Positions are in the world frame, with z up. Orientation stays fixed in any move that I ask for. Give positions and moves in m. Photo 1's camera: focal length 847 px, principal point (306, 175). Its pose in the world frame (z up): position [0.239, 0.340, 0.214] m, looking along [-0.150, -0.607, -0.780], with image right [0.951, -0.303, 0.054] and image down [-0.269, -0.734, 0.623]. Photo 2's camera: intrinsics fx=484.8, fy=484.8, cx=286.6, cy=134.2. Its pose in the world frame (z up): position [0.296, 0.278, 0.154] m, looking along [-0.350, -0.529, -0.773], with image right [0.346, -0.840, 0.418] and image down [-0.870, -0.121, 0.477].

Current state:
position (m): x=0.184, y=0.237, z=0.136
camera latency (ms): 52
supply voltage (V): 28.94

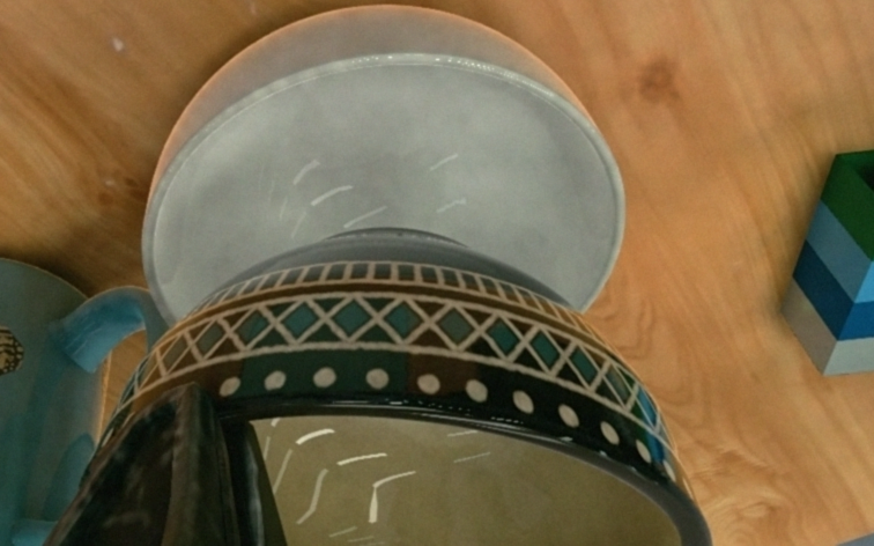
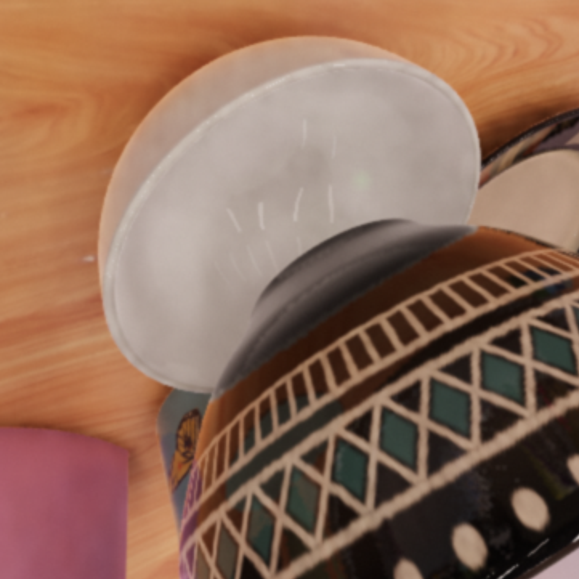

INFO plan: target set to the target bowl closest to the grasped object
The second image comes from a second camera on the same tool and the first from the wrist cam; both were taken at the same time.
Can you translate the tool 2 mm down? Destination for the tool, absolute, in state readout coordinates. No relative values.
x=0.184, y=0.237, z=0.134
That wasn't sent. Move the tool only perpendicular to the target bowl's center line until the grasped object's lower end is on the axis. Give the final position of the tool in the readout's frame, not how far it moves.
x=0.184, y=0.237, z=0.136
